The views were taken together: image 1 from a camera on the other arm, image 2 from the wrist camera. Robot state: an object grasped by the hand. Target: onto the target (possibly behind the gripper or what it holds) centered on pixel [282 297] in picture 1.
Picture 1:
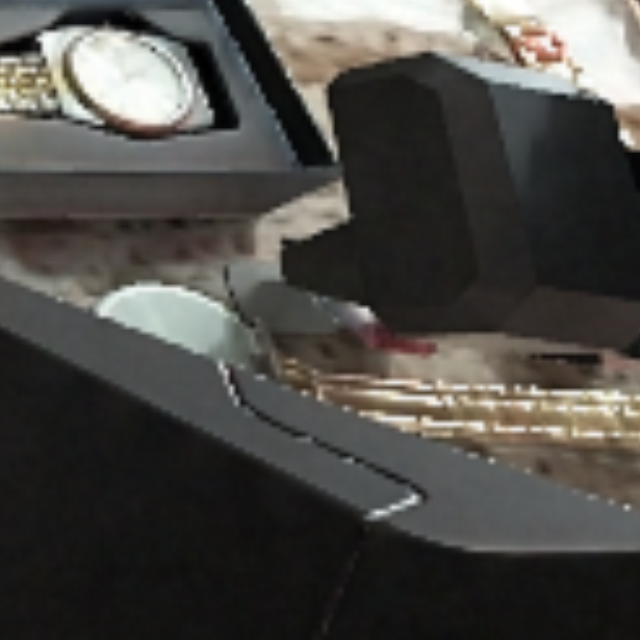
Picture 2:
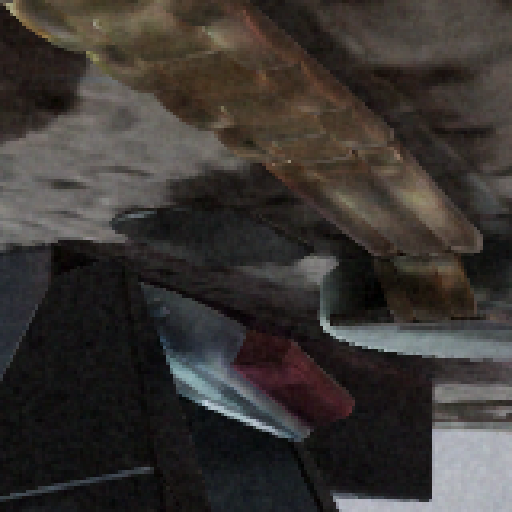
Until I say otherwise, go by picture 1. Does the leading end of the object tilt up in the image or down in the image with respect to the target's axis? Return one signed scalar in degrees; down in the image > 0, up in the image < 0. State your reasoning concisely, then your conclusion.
Leading end at [350, 297]
10 mm back along its center line: [379, 277]
If it were straight, that would be at [378, 287]
The difference has a component of 9.1 px up in the image
At about 4.22 px/mm, that's 9.1 / 4.22 = 2.2 mm
Its back end leans asin(2.2 / 10) = 13° that way, so its leading end points down in the image
=> 13
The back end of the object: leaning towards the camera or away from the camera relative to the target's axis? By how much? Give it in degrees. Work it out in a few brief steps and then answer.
If it were straight, the object would be seen about 45° from end-on
It's seen about 65° from end-on
Its back end leans 65 - 45 = 20° away from the camera, so its leading end points towards the camera
=> away, 20°
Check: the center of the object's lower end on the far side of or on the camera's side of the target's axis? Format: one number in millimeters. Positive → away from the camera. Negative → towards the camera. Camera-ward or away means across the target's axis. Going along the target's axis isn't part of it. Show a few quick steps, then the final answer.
Picture 1: leading end at [350, 297], target at [282, 297]
Picture 2: leading end at [212, 332], target at [214, 241]
Let g be the gap along the axis, d the offset away from picture 1's camera, and s the offset downward in picture 1
s ≈ 6.4 mm
In picture 1 it looks 13.2 mm out along the axis: 0.69 g + 0.72 d - 0.01 s = 13.2
In picture 2 it looks 12.3 mm out along the axis: 0.97 g - 0.15 d - 0.2 s = 12.3
Solving: g = 14.7 mm, d = 4.4 mm
=> 4.4
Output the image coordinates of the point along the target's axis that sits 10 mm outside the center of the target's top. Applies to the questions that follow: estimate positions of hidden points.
[308, 287]
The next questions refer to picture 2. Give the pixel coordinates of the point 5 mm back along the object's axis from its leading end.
[196, 364]
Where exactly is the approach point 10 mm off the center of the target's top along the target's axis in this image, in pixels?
[210, 308]
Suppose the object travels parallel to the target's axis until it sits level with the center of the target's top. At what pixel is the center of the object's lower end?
[218, 228]
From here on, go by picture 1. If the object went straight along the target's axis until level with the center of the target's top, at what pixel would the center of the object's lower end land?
[309, 312]
